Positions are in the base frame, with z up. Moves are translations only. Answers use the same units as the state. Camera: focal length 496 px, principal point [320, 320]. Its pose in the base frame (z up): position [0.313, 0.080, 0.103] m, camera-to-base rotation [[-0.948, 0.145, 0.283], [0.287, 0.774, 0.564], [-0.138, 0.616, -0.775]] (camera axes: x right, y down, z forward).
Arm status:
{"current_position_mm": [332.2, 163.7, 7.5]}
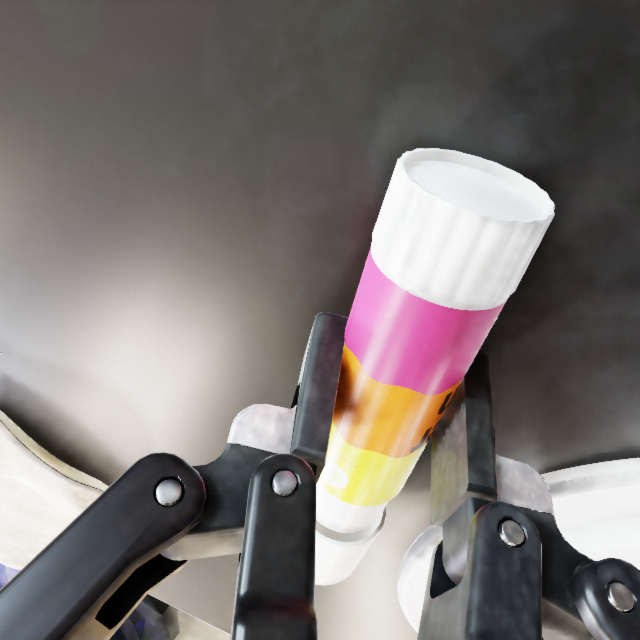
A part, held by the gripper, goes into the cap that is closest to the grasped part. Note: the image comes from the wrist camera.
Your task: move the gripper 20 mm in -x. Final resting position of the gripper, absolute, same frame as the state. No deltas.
[312.2, 163.7, 7.5]
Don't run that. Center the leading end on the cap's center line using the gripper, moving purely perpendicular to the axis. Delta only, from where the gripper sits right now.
[0.0, 0.0, 0.0]
